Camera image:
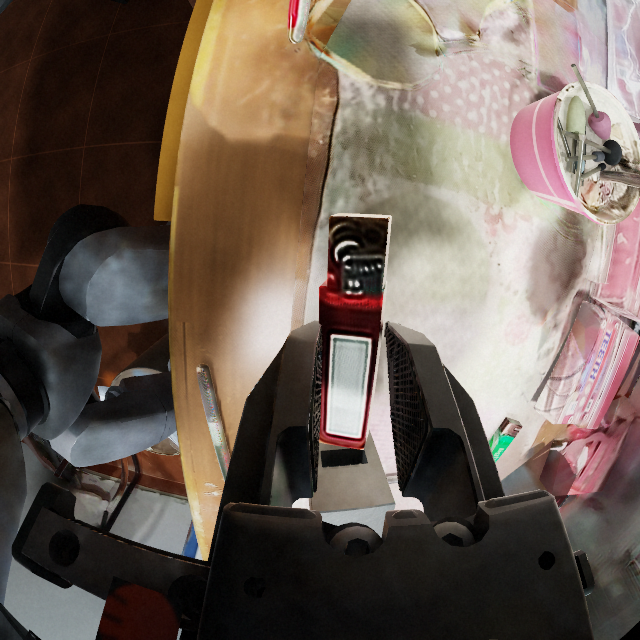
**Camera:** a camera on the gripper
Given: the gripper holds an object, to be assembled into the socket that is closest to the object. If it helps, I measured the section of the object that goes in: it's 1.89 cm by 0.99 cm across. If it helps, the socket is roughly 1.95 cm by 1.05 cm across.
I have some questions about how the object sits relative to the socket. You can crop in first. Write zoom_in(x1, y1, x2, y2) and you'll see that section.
zoom_in(220, 260, 450, 490)
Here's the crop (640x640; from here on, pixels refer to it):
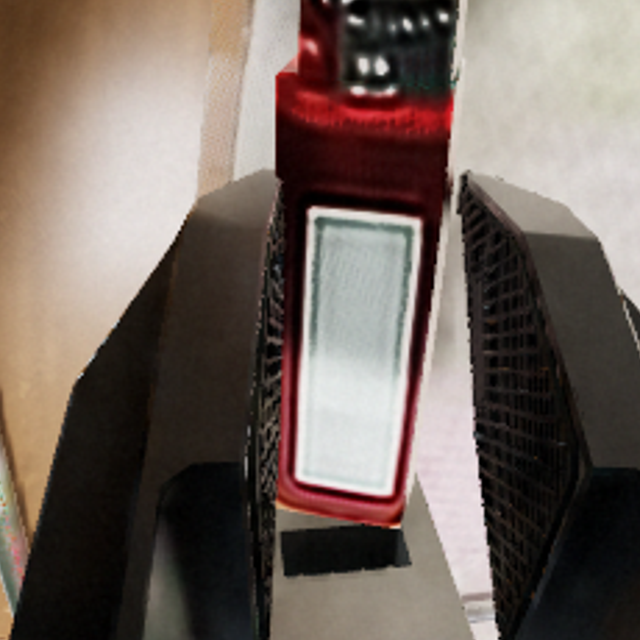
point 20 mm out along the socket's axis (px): [349, 449]
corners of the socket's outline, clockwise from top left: [277, 531], [399, 520], [413, 565], [284, 578]

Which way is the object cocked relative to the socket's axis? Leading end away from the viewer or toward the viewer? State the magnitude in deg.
6° away

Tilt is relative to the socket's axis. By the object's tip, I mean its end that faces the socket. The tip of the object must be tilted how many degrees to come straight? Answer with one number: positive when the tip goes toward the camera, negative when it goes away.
+6°

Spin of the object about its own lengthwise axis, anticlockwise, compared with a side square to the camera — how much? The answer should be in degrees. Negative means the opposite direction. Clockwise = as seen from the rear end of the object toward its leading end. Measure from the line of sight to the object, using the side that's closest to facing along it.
-11
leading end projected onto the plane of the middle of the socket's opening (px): [340, 551]

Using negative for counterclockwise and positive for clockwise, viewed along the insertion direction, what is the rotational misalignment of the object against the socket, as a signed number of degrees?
+23°

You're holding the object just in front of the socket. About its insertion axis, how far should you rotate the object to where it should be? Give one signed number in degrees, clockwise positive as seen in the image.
-23°

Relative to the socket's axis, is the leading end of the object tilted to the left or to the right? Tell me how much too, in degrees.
1° left

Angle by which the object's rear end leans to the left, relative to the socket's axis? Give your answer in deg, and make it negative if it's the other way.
-1
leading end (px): [343, 500]

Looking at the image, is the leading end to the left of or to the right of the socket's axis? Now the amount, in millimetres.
0.5 mm left

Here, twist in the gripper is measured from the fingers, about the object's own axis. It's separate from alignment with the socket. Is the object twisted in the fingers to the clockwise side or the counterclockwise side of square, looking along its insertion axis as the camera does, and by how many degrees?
the clockwise side, 15 degrees

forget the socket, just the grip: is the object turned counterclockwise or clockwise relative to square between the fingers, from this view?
clockwise
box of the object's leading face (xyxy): [271, 465, 412, 537]
